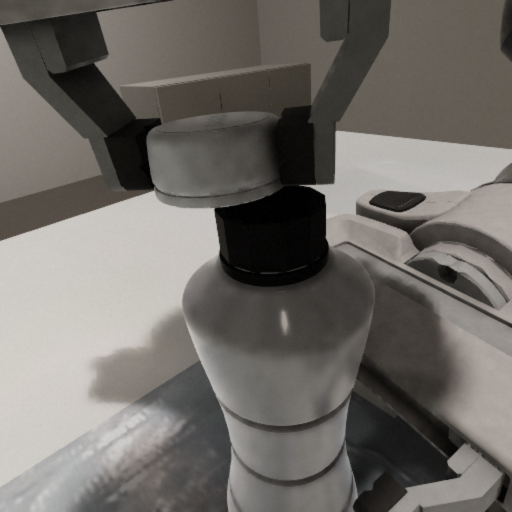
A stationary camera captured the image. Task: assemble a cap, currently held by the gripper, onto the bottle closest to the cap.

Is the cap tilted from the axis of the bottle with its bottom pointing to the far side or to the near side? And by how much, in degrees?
Near side, 2 degrees

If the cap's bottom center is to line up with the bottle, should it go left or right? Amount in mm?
Right, 13.9 mm

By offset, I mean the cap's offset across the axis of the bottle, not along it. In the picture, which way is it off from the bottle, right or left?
left

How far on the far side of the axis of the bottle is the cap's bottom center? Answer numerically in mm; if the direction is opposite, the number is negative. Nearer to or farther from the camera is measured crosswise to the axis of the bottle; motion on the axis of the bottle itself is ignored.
2.7

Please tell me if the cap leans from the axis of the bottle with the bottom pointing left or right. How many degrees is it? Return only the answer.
Right, 1 degree
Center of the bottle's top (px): (270,202)
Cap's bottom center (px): (222,185)
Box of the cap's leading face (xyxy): [156, 167, 288, 209]
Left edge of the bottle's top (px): (214,208)
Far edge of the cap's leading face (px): (224,168)
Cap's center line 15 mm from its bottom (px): (215,134)
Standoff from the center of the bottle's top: 6.0 mm
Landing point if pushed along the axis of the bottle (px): (225,203)
